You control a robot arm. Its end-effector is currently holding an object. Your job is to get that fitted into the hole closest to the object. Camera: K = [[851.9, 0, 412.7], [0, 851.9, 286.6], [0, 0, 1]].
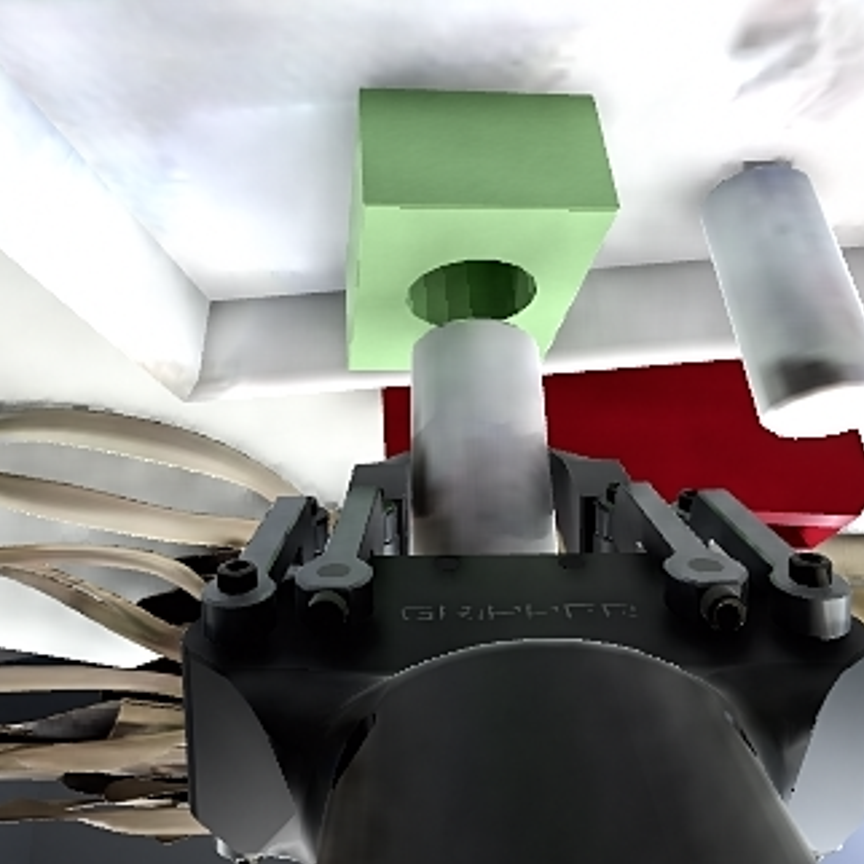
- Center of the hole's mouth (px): [471, 295]
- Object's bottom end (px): [474, 345]
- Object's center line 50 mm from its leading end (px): [482, 521]
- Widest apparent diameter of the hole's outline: 132 px
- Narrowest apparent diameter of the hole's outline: 68 px
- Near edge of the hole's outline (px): [467, 259]
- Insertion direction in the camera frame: [-0.06, -0.85, 0.53]
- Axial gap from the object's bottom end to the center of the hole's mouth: 15 mm
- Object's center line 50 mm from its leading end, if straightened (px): [493, 520]
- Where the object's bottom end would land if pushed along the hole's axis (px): [469, 299]

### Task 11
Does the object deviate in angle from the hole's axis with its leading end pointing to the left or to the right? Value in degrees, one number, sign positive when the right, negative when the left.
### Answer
3

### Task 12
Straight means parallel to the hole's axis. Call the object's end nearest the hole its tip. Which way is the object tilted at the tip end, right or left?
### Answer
Right

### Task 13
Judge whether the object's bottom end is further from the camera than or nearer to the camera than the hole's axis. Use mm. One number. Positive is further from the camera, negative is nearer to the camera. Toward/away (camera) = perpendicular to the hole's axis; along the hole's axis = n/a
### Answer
2

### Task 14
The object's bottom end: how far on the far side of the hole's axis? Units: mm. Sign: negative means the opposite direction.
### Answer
2
